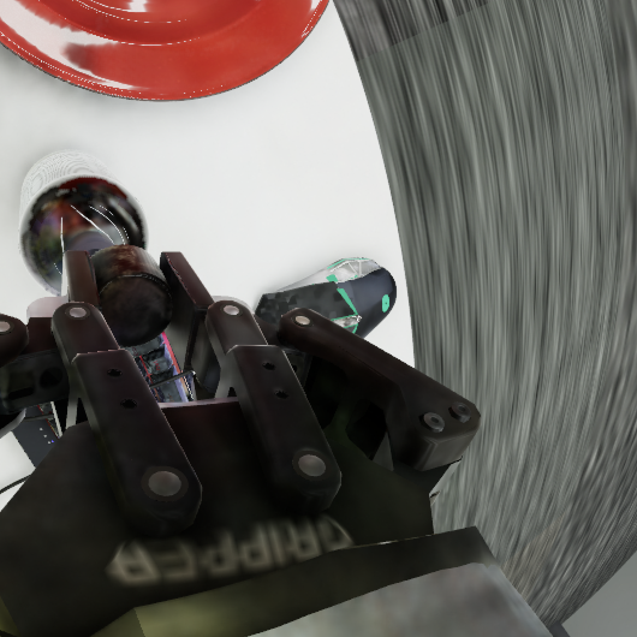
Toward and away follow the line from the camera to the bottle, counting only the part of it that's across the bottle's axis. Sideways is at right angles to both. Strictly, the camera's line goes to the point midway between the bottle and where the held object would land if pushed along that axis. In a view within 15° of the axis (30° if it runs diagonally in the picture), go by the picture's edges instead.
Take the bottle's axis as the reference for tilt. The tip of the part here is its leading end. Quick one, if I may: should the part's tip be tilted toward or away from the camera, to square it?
Away
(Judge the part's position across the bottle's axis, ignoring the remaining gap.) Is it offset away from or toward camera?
Toward
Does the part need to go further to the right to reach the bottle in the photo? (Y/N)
N
